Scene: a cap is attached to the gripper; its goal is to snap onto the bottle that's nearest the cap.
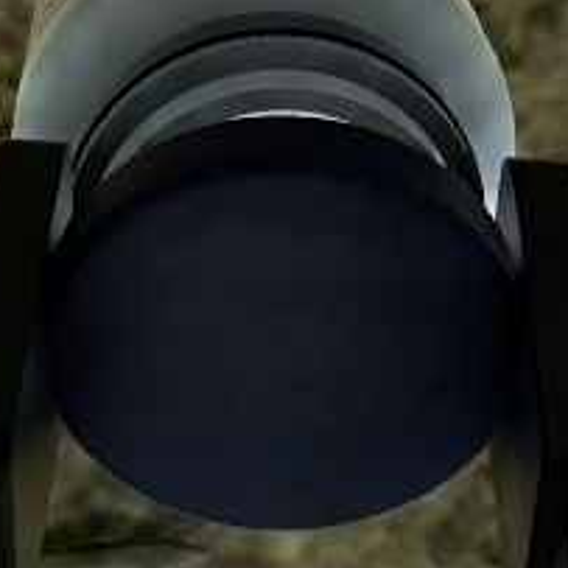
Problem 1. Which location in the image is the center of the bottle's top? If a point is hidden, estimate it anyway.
(279, 266)

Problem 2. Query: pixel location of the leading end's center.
(283, 310)

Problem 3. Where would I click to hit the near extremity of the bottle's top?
(255, 88)

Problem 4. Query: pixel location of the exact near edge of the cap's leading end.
(252, 114)

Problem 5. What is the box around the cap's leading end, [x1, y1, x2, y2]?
[48, 114, 519, 481]

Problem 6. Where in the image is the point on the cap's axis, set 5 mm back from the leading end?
(282, 350)

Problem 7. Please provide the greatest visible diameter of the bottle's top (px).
382

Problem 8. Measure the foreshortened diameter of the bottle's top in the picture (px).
342

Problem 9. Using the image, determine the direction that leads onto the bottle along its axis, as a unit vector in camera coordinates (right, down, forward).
[-0.08, -0.33, 0.94]

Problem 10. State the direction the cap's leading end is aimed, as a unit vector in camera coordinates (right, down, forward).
[0.00, -0.52, 0.86]

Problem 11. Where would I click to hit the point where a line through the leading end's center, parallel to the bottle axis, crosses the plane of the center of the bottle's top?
(276, 259)

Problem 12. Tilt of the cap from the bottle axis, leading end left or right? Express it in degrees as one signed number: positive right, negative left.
6

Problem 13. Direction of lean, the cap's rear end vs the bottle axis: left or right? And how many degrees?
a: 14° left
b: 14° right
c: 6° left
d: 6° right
c

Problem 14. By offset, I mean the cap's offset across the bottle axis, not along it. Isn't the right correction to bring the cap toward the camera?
No

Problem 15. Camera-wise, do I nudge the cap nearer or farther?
farther

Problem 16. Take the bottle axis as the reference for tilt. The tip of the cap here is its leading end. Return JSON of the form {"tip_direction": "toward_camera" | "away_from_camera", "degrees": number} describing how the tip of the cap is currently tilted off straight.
{"tip_direction": "toward_camera", "degrees": 11}

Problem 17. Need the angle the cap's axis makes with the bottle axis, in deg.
13
